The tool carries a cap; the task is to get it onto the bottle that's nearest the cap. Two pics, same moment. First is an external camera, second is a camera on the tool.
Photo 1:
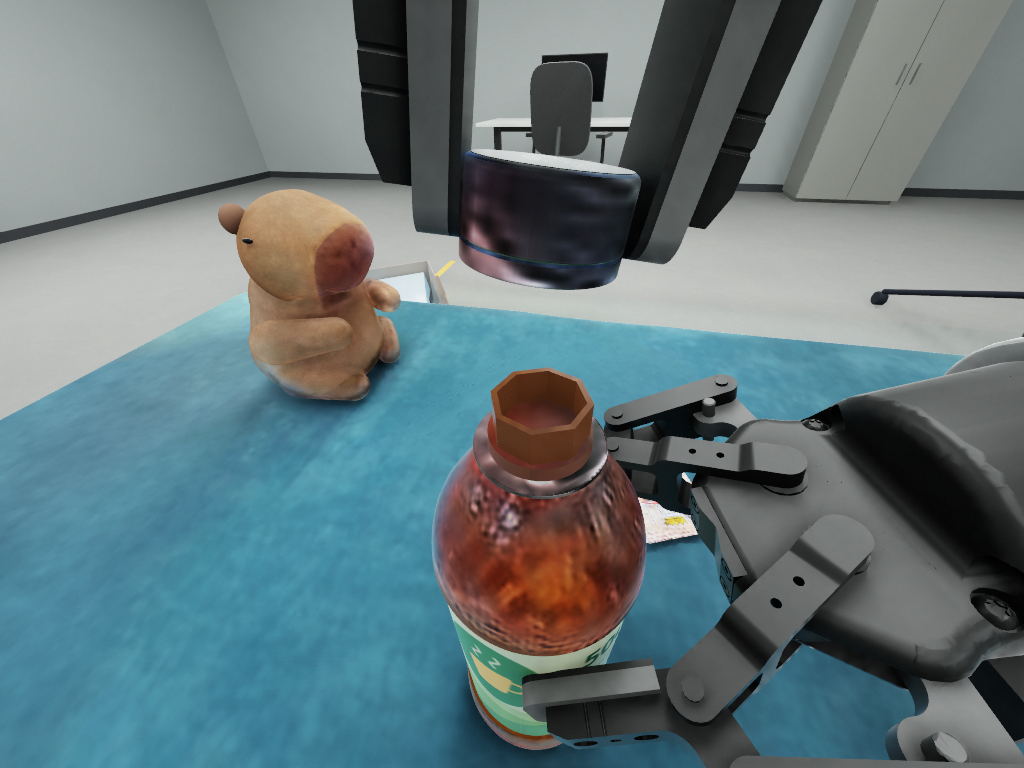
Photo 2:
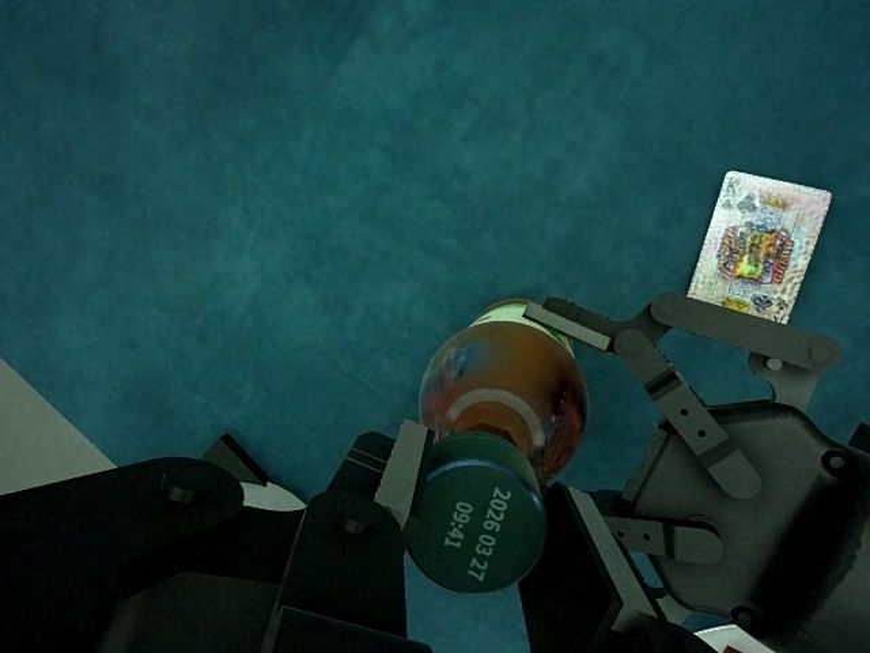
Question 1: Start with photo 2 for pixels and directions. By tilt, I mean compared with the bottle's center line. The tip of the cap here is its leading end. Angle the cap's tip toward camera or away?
toward

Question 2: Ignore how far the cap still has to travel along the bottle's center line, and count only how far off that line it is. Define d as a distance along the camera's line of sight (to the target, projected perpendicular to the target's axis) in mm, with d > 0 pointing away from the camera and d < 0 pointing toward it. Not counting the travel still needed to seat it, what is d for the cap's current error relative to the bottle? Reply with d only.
-3.4

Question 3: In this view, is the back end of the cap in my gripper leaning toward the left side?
No

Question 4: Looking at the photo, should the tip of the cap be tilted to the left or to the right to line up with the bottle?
To the right.
